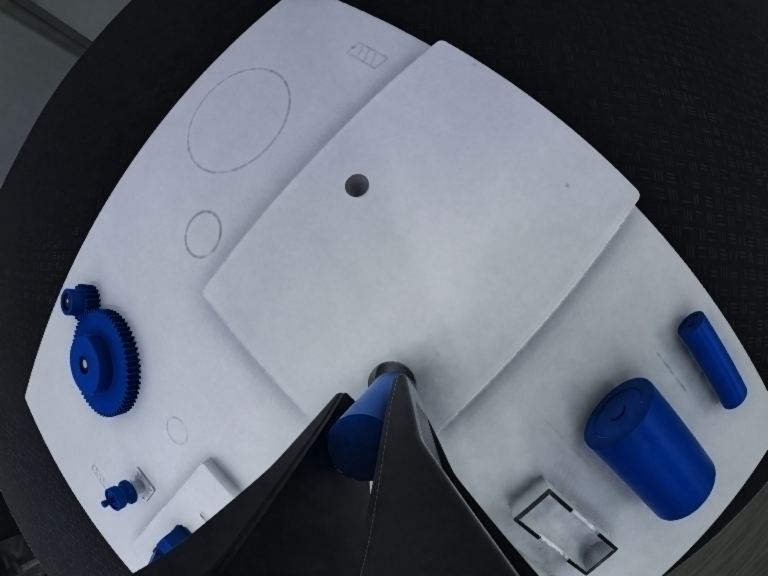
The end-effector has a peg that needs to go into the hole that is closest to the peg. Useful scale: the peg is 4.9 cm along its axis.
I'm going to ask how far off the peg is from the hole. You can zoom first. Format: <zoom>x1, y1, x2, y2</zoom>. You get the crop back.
<zoom>300, 300, 450, 450</zoom>
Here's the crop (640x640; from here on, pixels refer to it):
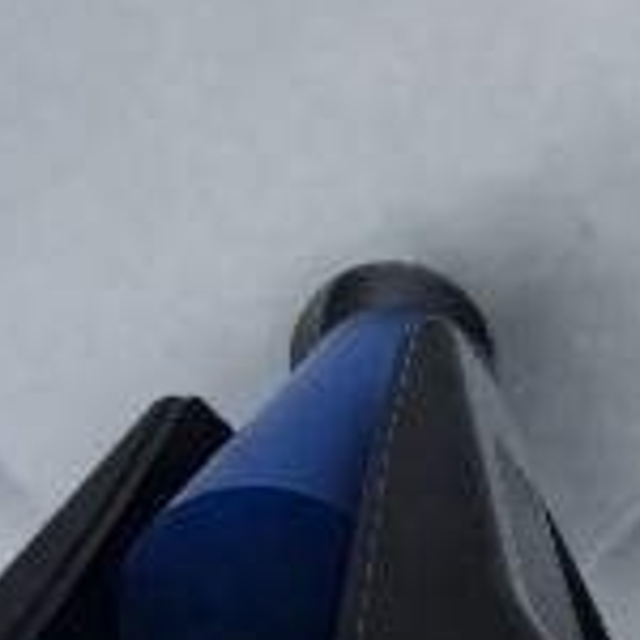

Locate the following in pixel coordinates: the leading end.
x=401, y=400

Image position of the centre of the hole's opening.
x=390, y=363

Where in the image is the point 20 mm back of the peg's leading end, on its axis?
x=359, y=472

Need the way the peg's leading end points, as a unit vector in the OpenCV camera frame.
[0.17, 0.04, 0.98]

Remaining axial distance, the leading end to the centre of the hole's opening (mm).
Hard to tell when looking along the axis: roughly 0 to 5 mm. A look from the side would settle it.

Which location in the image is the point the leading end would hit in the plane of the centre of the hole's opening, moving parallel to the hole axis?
x=405, y=394

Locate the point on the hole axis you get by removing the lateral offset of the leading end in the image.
x=386, y=369

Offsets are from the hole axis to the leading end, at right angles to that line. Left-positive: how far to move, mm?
1.2 mm

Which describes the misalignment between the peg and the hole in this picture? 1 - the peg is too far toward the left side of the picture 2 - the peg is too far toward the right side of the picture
2

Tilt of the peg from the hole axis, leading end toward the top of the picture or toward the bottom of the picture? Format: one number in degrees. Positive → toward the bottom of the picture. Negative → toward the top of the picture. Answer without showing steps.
-1

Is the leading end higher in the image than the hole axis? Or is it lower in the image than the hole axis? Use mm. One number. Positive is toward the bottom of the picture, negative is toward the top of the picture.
2.5

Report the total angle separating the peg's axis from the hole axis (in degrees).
1
